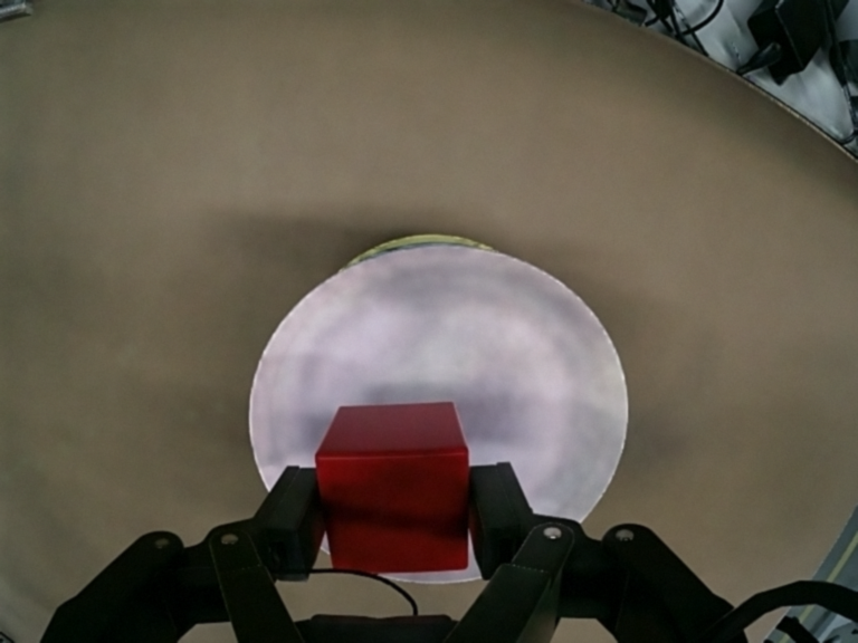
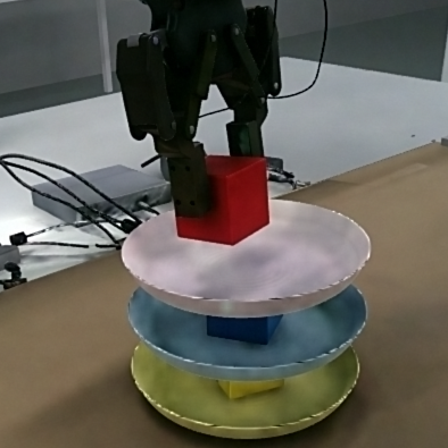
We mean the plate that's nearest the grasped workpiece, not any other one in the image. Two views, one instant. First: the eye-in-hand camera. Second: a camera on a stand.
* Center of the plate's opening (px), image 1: (441, 445)
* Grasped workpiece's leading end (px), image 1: (399, 456)
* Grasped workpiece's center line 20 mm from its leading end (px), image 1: (397, 478)
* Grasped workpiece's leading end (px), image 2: (223, 231)
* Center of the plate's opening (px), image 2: (242, 243)
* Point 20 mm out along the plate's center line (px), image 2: (242, 218)
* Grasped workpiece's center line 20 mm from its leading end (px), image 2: (221, 205)
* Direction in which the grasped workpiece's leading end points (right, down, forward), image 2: [0.12, 0.89, 0.44]
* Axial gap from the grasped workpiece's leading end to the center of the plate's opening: 0.0158 m
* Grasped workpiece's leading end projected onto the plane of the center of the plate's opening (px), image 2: (224, 251)
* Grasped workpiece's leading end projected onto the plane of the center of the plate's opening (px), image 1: (400, 439)
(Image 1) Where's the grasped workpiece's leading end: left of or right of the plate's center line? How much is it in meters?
0.0190 m left
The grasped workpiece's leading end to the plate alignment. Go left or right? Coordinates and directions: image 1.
Right
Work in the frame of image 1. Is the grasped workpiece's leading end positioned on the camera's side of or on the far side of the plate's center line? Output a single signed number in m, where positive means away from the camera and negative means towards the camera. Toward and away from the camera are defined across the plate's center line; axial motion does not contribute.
-0.0038
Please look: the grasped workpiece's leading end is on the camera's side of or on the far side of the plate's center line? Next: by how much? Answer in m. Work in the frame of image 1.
0.0038 m to the camera's side
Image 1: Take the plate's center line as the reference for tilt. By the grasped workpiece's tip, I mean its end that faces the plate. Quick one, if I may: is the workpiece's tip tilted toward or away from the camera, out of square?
Away
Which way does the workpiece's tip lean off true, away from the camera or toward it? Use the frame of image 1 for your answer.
Away
